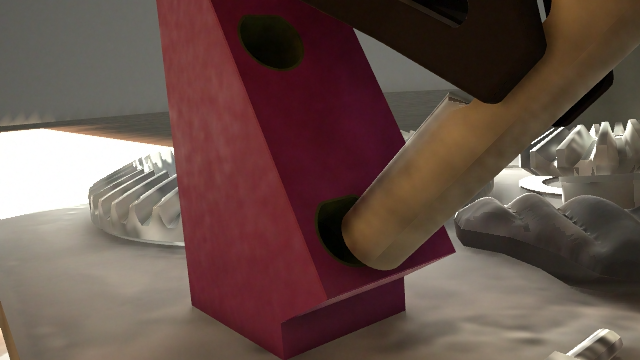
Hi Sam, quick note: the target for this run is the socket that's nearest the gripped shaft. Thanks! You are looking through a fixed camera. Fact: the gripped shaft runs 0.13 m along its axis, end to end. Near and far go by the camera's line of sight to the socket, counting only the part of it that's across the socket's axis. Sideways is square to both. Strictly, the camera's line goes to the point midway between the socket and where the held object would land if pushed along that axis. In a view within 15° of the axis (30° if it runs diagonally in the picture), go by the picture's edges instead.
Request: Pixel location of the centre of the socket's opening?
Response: (349, 228)

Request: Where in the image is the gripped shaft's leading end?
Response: (371, 240)

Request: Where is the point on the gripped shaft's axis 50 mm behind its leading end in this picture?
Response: (487, 118)

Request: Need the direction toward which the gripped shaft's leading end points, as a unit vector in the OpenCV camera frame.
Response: [-0.43, 0.59, 0.68]

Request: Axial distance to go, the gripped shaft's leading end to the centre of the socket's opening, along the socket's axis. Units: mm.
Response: 3.5 mm

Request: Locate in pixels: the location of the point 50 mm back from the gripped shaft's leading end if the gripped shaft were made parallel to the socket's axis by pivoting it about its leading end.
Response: (506, 160)

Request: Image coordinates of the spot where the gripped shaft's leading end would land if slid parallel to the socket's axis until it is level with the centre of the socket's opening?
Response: (364, 244)

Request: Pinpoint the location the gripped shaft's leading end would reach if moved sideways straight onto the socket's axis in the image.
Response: (356, 223)

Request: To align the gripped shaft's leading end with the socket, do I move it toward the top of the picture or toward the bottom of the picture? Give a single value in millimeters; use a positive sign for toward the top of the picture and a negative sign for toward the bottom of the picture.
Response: +5.9

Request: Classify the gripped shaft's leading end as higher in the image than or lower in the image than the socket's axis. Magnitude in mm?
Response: lower, 5.9 mm

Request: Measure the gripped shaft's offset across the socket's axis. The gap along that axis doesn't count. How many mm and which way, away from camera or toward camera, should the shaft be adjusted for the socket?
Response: 1.3 mm toward the camera.

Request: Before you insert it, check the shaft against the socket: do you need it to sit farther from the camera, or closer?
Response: Closer

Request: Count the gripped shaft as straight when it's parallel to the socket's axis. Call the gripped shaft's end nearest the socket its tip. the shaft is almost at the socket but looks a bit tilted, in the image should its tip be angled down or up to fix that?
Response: its tip should be angled up.

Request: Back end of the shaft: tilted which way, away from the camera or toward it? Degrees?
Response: Away from the camera, 5°

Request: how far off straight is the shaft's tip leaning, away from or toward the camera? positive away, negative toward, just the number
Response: -5°
